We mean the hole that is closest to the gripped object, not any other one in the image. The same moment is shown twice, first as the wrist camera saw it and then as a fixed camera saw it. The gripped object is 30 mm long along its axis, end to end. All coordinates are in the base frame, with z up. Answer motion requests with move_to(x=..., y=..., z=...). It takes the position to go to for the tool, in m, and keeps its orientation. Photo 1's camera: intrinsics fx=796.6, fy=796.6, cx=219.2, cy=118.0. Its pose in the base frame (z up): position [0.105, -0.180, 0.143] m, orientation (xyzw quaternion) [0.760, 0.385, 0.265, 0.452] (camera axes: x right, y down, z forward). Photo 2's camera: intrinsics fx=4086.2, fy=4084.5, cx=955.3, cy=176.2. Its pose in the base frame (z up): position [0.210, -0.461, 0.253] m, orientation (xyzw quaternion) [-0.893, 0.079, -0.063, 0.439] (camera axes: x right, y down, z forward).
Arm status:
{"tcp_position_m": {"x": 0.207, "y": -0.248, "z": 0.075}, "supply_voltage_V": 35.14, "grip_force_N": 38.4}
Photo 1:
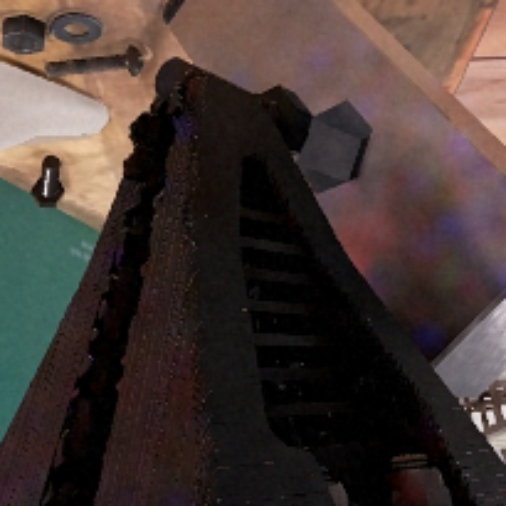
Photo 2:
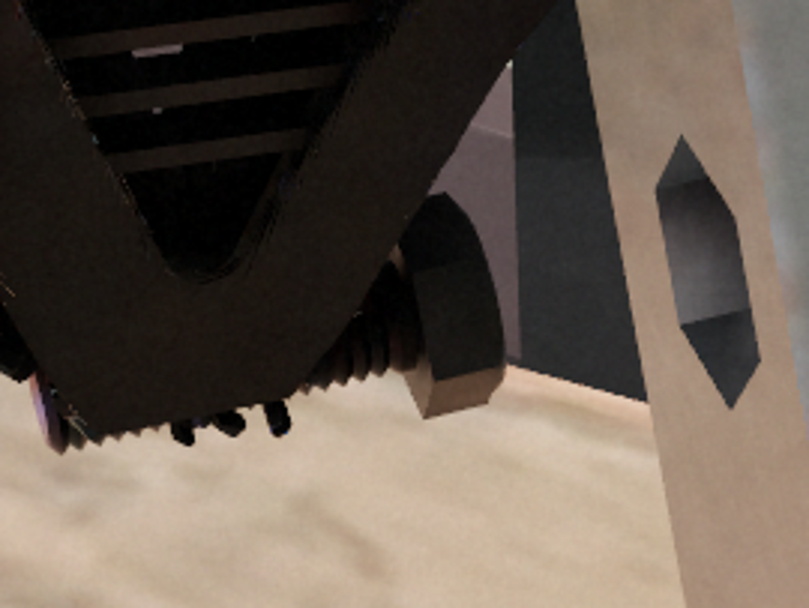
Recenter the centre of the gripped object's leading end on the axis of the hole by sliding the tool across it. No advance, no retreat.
move_to(x=0.207, y=-0.249, z=0.073)

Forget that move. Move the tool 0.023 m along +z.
move_to(x=0.207, y=-0.248, z=0.098)
